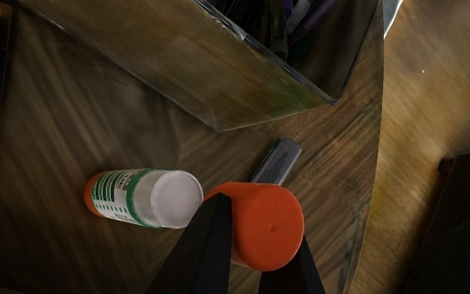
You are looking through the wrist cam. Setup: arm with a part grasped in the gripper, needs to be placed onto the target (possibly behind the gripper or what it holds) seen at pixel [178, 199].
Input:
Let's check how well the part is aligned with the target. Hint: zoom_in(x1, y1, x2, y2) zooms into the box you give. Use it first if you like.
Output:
zoom_in(100, 114, 280, 294)
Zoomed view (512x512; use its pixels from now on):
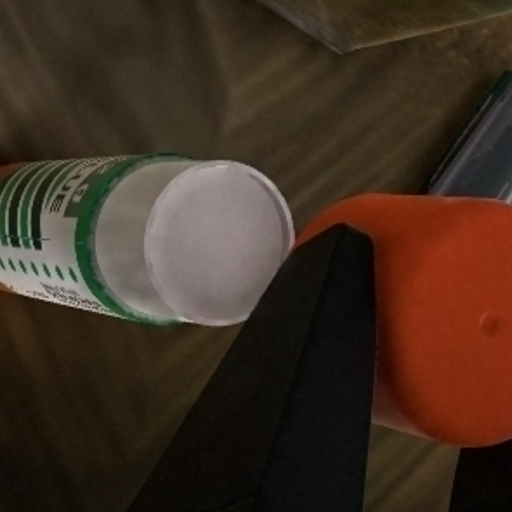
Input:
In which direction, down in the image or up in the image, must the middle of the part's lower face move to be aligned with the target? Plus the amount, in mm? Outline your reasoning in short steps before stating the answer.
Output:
Leading end at (372, 304), target at (221, 242)
Gap along the axis ≈ 34.5 mm
Pushed straight on, it lands at (243, 286)
Its miss has a component of 40.8 px down in the image
Scale that way ≈ 7.26 px/mm
Offset = 40.8 / 7.26 = 5.6 mm
Final answer: 5.6 mm up
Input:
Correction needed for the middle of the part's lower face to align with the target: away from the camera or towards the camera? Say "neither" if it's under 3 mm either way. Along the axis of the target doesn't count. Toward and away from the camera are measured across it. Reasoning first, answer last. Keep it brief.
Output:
Leading end at (372, 304), target at (221, 242)
Gap along the axis ≈ 34.5 mm
Pushed straight on, it lands at (243, 286)
Its miss has a component of 27.2 px away from the camera
Scale that way ≈ 6.5 px/mm
Offset = 27.2 / 6.5 = 4.2 mm
Final answer: towards
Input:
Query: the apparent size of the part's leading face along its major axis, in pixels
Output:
223
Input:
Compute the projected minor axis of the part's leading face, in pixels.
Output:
186
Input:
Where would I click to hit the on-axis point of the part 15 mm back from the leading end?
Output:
(444, 316)
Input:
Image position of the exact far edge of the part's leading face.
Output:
(461, 313)
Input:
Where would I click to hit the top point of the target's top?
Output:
(232, 160)
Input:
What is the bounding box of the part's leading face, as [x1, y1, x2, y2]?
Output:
[274, 193, 462, 416]
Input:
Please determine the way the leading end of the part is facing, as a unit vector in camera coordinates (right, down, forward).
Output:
[-0.53, 0.05, 0.85]
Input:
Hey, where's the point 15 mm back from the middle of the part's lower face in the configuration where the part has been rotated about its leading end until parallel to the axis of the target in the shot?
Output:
(445, 314)
